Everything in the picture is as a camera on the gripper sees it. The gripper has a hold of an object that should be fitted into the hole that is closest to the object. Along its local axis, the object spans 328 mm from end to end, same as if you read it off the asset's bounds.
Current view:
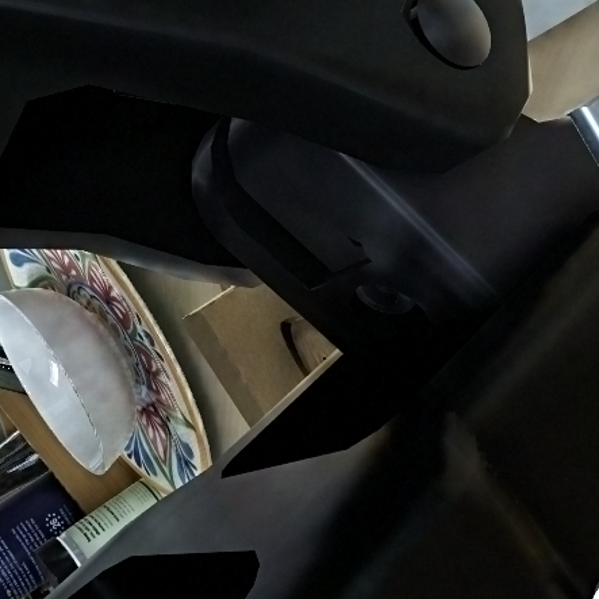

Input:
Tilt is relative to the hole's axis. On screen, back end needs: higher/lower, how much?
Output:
Higher, 2.9°
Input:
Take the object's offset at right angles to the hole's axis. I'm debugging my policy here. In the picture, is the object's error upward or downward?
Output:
Upward
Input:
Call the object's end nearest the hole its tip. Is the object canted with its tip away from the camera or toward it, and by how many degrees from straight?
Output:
Tip away from the camera, 13.1°
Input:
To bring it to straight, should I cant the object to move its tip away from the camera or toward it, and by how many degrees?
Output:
Tip toward the camera, 13.1°
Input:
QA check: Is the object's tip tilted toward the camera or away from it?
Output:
The tip is tilted 13.1° away from the camera.
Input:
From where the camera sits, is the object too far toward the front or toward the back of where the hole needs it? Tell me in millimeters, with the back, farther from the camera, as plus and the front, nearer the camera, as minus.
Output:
-1.5 mm
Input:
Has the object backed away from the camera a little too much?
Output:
No
